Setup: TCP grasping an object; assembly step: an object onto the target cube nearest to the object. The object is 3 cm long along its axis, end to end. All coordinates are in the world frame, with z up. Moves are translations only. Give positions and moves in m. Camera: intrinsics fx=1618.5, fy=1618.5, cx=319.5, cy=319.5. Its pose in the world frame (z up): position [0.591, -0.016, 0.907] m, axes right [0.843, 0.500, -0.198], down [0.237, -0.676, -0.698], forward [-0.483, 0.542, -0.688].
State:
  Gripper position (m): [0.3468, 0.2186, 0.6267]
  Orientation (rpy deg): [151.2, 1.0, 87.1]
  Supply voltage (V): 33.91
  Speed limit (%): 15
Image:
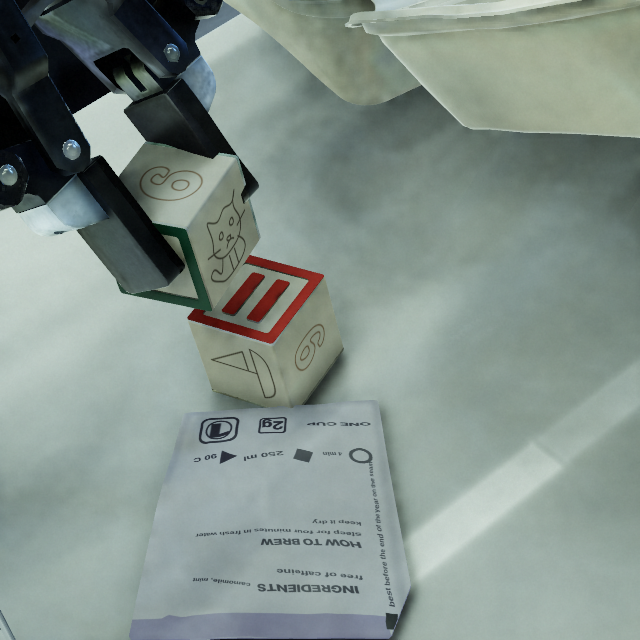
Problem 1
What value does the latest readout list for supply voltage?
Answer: 33.91 V
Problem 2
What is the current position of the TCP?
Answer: [0.3468, 0.2186, 0.6267]
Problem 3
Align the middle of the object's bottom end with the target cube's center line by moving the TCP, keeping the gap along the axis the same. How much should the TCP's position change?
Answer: [0.0119, 0.0084, 0.0000]
